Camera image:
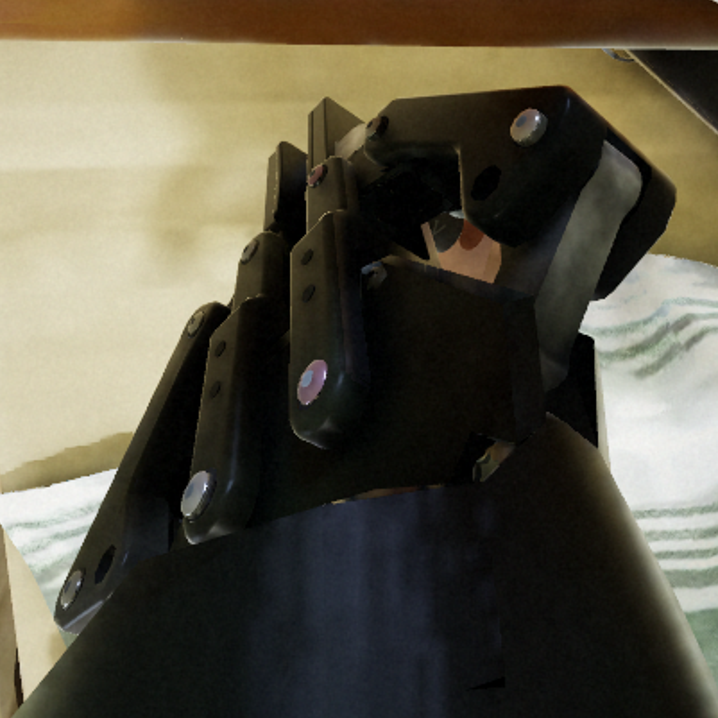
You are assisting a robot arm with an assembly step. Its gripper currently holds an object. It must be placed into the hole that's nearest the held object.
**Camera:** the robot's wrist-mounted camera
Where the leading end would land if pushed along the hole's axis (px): [472, 241]

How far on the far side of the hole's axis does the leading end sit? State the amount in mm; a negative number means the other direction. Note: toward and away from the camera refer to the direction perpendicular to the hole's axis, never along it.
-2.6

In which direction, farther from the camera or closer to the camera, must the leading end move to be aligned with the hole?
Farther
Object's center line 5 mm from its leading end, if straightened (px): [438, 229]
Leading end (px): [451, 234]

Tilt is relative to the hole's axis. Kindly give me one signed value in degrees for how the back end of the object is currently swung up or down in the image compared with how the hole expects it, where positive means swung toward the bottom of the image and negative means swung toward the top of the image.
-11.4°

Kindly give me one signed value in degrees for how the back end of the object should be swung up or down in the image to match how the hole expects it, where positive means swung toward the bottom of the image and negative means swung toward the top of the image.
+11.4°
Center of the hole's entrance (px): [472, 226]

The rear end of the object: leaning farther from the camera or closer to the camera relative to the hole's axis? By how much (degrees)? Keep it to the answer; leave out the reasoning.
Closer, 0.3°
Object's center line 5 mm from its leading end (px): [439, 226]
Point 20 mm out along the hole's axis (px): [419, 207]
